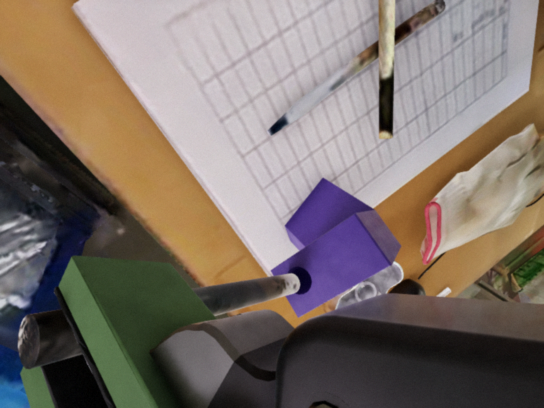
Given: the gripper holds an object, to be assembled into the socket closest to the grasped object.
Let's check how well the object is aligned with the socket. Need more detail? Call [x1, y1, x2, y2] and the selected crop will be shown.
[260, 210, 360, 310]
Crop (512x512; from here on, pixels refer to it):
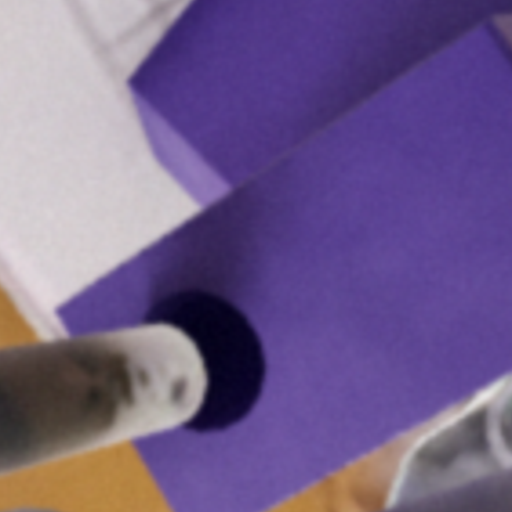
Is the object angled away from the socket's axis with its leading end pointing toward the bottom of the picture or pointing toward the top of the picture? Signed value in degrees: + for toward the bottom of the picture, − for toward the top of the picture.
7
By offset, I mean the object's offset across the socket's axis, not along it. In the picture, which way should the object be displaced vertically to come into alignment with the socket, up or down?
Up
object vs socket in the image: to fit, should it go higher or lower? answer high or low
high
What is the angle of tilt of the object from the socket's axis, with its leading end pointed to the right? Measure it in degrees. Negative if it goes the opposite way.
4
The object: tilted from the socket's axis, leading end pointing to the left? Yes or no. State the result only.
no
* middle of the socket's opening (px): [197, 361]
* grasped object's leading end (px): [161, 374]
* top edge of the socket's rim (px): [197, 289]
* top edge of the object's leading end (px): [164, 323]
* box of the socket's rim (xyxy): [132, 289, 265, 432]
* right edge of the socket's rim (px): [266, 369]
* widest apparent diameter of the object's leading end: 104 px
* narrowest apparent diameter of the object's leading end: 88 px
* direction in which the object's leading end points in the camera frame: [0.51, 0.12, 0.85]
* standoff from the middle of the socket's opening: 3 mm
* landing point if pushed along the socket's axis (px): [173, 367]
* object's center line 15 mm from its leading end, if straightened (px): [88, 419]
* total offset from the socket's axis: 2 mm
